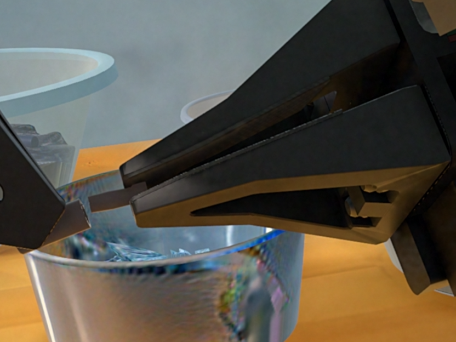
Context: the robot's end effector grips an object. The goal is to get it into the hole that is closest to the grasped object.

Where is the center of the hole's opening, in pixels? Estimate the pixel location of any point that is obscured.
(84, 213)

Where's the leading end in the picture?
(89, 204)

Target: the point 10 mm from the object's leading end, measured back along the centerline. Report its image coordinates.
(125, 197)

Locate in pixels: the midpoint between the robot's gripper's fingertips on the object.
(128, 197)

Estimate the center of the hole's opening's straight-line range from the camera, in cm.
22.1 cm

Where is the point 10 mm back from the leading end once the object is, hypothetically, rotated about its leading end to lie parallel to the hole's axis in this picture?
(124, 191)

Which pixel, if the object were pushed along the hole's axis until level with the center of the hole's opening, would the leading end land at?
(82, 207)

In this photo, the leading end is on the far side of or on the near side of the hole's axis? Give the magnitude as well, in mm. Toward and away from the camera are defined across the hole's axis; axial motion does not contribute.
Hard to tell from this view: probably between 1 mm to the near side and 11 mm to the far side. A closer look or another angle would help.

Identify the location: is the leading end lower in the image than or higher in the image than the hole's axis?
higher

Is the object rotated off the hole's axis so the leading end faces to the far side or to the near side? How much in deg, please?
5 deg to the near side

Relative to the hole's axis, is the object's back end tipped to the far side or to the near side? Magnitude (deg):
5 deg to the far side

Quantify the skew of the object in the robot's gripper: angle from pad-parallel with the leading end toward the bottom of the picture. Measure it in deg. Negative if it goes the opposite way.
-3
